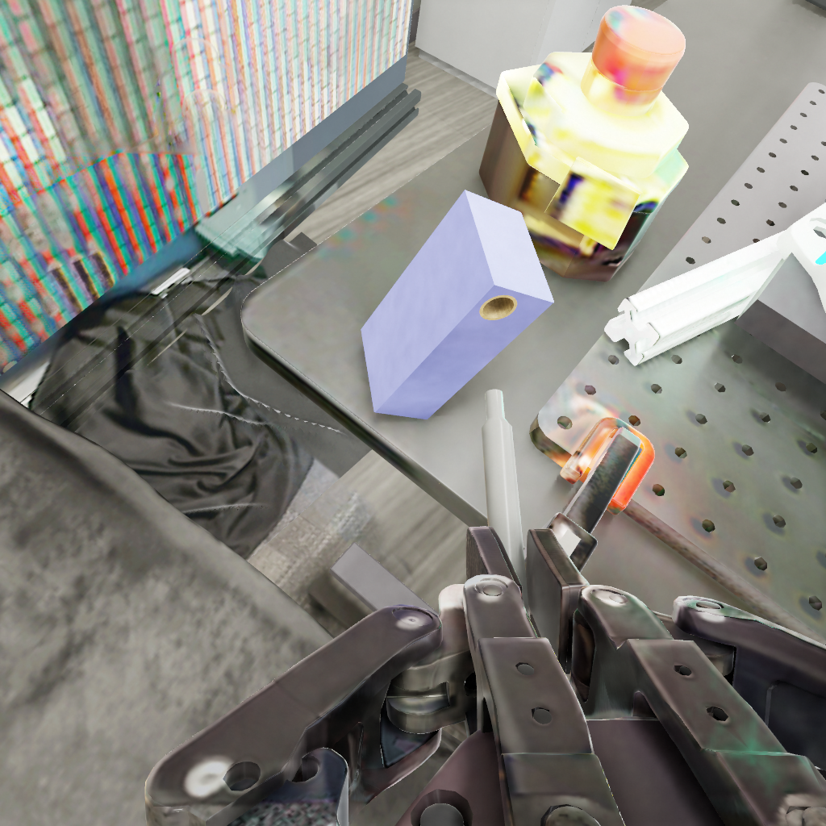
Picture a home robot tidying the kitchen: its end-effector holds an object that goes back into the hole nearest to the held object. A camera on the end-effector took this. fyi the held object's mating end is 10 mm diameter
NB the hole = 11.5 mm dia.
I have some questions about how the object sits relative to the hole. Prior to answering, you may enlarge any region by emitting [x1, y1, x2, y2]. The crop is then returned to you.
[330, 230, 560, 460]
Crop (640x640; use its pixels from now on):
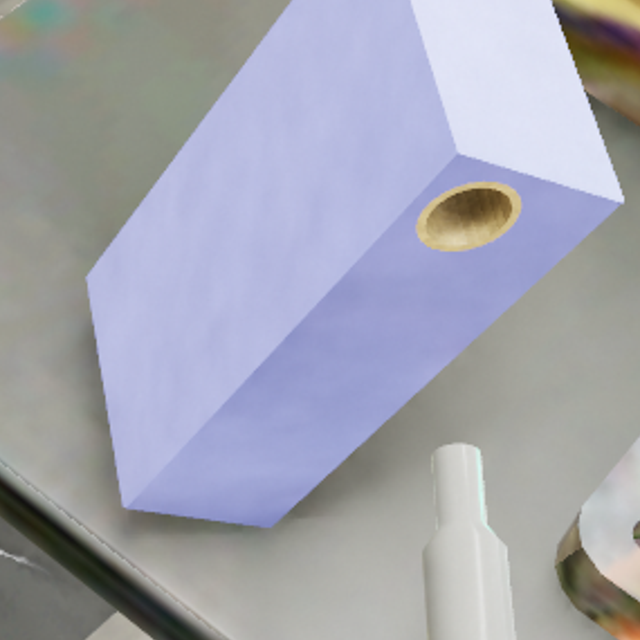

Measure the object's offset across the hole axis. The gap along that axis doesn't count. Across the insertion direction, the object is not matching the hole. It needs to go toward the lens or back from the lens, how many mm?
Toward the lens, 1.1 mm.

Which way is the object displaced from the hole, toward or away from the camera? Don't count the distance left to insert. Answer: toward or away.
away

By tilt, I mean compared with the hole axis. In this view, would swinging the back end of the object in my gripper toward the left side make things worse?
Yes

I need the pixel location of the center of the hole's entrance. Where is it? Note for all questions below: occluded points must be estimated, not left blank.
x=468, y=217

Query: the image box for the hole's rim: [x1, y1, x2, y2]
[425, 187, 512, 245]

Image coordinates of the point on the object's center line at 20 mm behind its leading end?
x=468, y=605

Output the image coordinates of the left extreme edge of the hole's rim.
x=425, y=231

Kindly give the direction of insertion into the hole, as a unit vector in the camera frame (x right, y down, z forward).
[-0.17, -0.86, 0.48]

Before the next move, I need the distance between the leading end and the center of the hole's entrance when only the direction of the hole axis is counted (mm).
32.7 mm

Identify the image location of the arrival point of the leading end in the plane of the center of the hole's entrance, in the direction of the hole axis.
x=397, y=245
